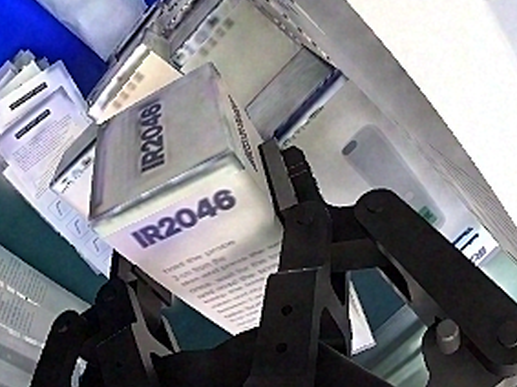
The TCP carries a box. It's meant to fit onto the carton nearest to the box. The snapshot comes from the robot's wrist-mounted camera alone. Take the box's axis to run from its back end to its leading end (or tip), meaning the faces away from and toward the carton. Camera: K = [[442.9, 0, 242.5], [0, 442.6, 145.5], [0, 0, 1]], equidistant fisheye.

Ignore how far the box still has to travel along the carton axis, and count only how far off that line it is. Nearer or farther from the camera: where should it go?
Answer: nearer
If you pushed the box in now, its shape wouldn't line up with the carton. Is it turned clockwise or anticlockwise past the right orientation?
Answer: It's turned clockwise past it.
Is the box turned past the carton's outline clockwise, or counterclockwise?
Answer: clockwise
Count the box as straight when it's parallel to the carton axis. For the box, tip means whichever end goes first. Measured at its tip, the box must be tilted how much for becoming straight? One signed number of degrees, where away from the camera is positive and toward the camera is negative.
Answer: +15.3°
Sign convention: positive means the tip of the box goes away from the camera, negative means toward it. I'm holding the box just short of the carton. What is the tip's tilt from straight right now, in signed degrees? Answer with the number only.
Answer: -15.3
